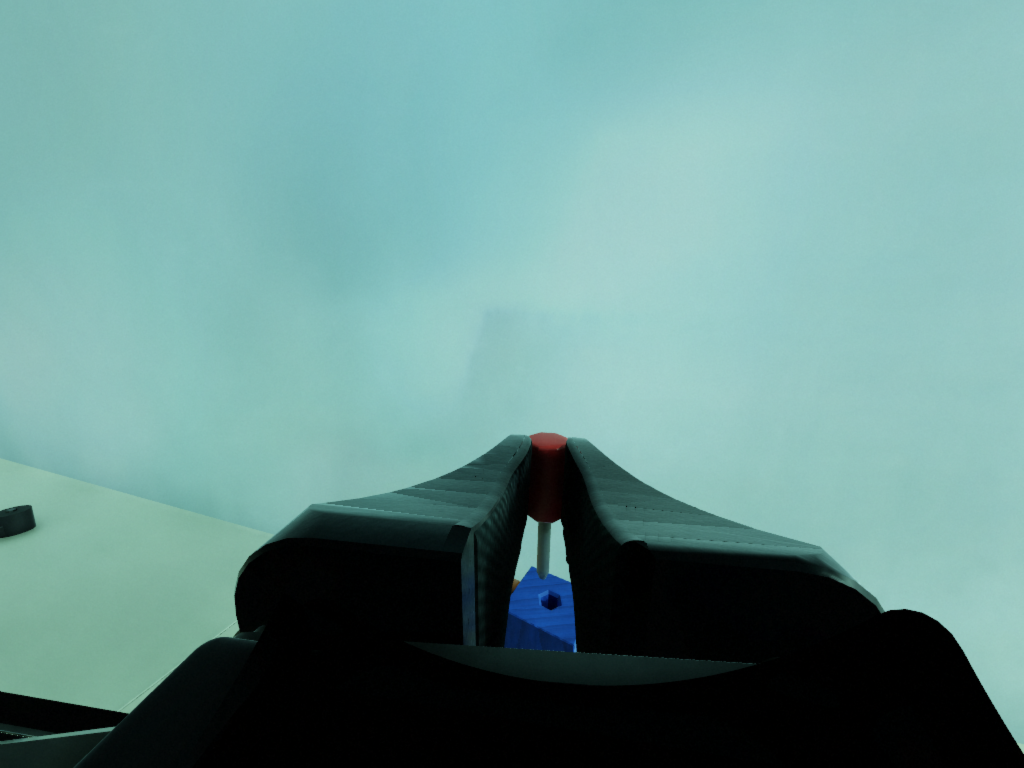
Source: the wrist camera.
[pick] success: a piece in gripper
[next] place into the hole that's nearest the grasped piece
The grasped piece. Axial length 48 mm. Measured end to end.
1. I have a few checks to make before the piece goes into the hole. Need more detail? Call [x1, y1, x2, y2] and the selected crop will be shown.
[460, 450, 630, 620]
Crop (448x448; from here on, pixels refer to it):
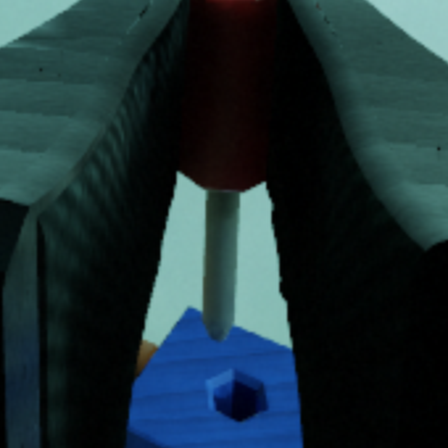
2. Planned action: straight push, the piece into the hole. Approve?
Not yet. Swing the piece's tail end 2° farther from the camera, pivoting on its bottom. Move the piece 2.8 mm right and 1.6 mm closer to the camera. Then guide it straight in.
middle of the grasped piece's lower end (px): [217, 336]
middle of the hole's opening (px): [237, 394]
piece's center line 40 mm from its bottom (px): [229, 37]
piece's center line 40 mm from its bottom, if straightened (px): [231, 31]
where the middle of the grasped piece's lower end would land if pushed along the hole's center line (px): [215, 381]
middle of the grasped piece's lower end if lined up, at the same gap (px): [239, 349]
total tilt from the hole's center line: 3°
